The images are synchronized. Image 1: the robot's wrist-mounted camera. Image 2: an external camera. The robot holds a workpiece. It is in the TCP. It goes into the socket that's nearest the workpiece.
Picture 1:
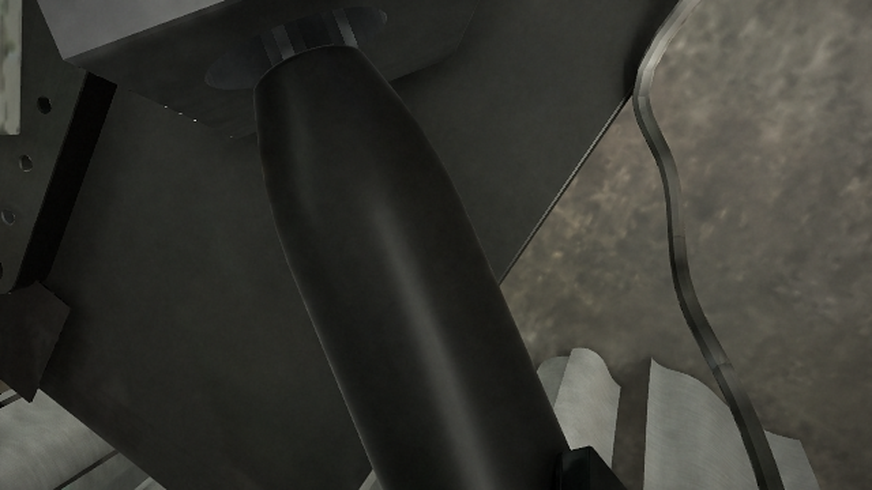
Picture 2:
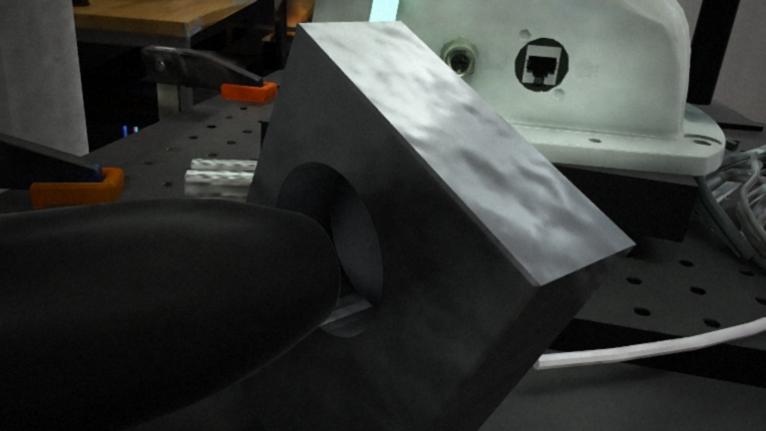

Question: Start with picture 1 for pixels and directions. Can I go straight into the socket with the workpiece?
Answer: No. Swing the workpiece's tail end 7° away from the camera, pivoting on its leading end. Shift the workpiece 4.9 mm towards the camera. Then guide it straight in.

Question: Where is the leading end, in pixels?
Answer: (307,70)

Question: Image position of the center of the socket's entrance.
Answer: (298,51)

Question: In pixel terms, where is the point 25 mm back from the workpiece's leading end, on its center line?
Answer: (351,177)

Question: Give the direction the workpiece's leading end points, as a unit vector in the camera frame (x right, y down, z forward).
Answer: [-0.39, -0.92, 0.04]

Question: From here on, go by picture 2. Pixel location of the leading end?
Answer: (306,268)

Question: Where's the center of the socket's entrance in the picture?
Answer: (323,250)

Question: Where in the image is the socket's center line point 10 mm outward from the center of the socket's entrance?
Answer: (285,261)

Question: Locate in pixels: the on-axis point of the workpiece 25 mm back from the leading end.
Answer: (206,291)

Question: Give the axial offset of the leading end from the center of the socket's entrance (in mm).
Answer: 3.0

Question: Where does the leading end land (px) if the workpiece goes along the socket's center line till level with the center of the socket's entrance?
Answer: (317,265)

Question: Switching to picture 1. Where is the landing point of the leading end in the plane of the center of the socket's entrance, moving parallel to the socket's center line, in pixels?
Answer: (301,56)
